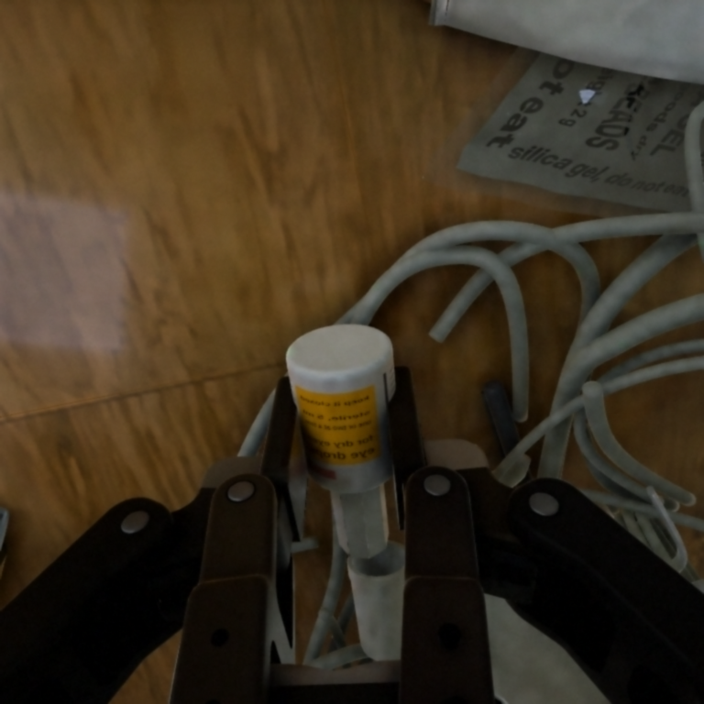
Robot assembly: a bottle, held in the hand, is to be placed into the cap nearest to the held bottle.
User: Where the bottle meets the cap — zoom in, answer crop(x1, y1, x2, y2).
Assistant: crop(200, 310, 500, 610)
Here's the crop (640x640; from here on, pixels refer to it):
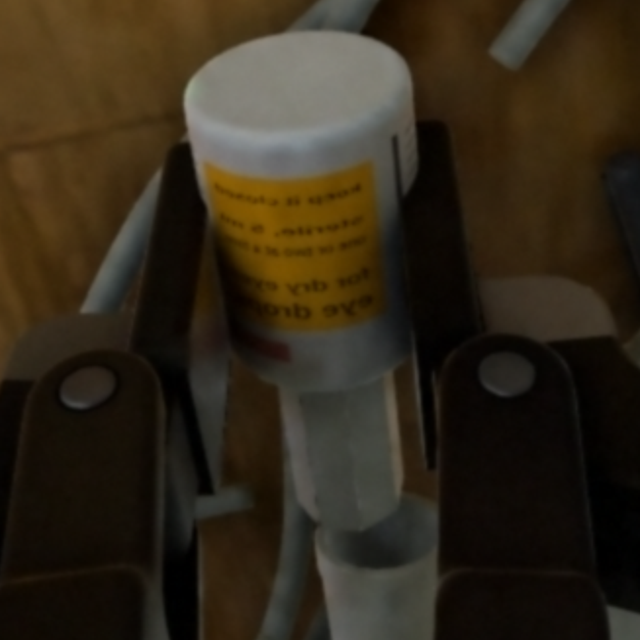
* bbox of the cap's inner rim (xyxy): [325, 495, 442, 569]
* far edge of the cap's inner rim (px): (379, 496)
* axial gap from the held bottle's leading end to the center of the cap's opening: 7.4 mm
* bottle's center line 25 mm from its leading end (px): (332, 350)
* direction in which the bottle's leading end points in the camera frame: [0.10, 0.87, 0.47]
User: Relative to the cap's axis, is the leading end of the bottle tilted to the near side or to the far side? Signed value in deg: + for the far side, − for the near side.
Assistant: +15
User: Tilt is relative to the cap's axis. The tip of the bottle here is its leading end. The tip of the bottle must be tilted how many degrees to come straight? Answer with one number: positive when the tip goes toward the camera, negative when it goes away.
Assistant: +15°
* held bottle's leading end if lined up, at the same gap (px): (378, 484)
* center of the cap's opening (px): (383, 530)
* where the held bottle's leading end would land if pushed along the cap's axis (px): (355, 534)
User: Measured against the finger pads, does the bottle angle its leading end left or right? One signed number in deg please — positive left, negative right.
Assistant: -1
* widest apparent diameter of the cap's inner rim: 116 px
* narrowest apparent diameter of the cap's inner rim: 71 px
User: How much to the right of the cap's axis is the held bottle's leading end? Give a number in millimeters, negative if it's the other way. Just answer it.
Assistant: -3.9
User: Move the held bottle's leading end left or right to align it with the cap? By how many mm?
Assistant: 3.9 mm right
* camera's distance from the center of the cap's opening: 16.7 cm
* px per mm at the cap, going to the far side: 4.4
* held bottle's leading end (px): (350, 488)
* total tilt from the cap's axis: 15°
